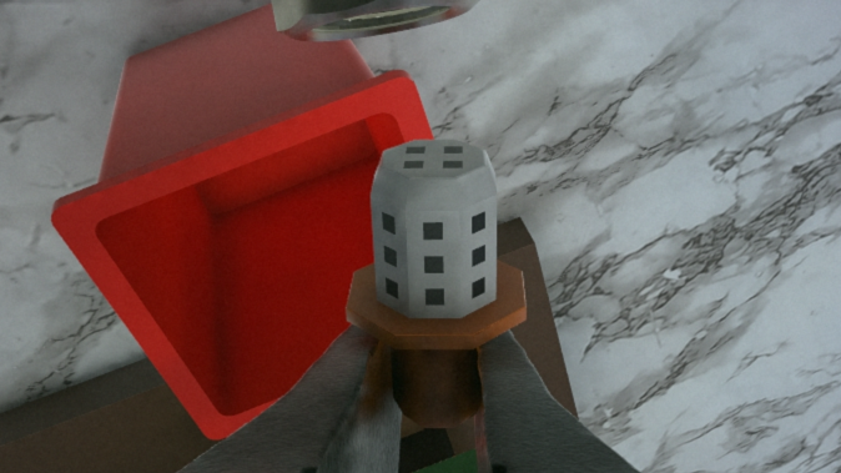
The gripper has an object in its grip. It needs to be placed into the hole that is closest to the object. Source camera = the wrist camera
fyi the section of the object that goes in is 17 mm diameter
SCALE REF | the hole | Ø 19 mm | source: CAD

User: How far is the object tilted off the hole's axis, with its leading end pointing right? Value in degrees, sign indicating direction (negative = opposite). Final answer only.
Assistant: 8
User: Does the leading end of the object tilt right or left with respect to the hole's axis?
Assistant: Right
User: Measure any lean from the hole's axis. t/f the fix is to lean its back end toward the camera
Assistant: true
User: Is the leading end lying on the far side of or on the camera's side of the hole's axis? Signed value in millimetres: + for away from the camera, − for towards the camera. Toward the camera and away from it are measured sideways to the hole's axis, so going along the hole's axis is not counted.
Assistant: -1
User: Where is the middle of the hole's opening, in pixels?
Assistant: (382, 23)
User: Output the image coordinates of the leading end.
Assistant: (433, 157)
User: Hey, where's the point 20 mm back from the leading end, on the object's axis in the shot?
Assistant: (436, 285)
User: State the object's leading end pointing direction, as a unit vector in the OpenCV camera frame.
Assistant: [-0.01, -0.88, -0.48]
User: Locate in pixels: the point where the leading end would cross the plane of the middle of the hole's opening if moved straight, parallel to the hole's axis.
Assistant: (409, 17)
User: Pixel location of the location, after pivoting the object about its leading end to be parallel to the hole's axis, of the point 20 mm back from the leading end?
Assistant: (458, 300)
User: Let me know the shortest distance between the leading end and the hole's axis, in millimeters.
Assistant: 4
